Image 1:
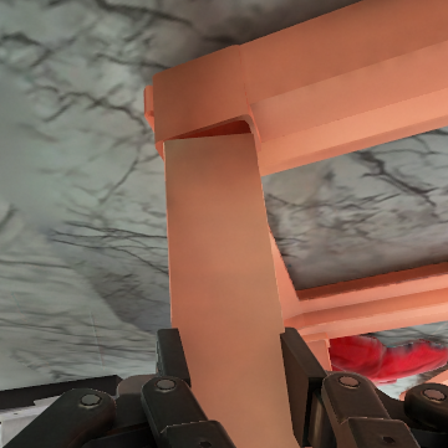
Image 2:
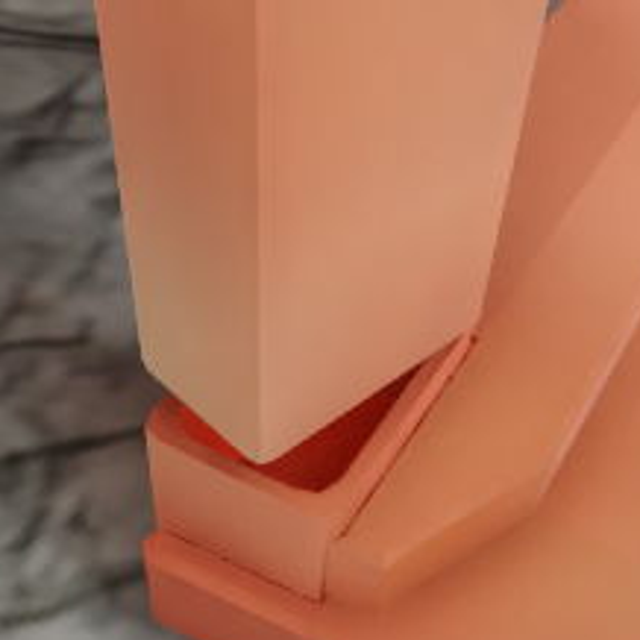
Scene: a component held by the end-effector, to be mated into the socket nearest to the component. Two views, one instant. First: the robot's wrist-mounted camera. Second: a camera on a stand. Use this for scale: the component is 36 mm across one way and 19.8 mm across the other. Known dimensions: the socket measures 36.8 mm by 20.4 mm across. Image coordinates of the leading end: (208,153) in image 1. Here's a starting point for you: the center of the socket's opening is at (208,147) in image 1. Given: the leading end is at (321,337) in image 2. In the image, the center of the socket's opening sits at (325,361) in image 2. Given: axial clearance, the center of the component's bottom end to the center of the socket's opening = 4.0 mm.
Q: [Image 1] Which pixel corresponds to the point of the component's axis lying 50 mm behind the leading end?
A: (218,258)
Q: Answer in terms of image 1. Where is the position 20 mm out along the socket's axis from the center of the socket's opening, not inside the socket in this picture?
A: (212,185)
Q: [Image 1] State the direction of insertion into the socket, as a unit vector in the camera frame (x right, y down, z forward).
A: [-0.03, -0.89, 0.46]
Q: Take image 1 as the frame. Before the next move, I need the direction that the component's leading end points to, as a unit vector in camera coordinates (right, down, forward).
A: [-0.02, -0.88, 0.47]
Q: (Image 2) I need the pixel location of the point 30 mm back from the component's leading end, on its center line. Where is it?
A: (333,128)
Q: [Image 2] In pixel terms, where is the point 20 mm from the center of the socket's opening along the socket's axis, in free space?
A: (335,239)
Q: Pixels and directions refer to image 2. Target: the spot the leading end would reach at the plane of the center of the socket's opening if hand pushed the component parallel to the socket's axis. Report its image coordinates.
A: (319,359)
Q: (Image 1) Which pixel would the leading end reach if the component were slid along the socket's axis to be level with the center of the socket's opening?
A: (207,146)
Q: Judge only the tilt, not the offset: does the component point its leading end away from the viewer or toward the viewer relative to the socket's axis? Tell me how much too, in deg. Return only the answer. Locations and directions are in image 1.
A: Away, 1°
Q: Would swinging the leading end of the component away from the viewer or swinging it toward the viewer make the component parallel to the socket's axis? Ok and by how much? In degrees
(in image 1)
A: Toward, 1°
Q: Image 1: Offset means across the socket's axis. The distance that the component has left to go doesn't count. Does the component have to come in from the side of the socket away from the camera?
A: No
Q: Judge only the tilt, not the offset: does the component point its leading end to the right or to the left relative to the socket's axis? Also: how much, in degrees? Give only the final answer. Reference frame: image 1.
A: 0°
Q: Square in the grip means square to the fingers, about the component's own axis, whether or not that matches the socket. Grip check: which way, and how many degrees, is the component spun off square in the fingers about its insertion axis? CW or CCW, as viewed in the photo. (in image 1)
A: CCW 7°
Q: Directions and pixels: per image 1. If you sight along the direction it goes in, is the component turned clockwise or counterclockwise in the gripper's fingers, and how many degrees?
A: Counterclockwise, 7 degrees
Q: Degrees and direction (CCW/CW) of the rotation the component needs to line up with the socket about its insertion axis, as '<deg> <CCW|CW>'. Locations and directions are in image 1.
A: 18 CCW
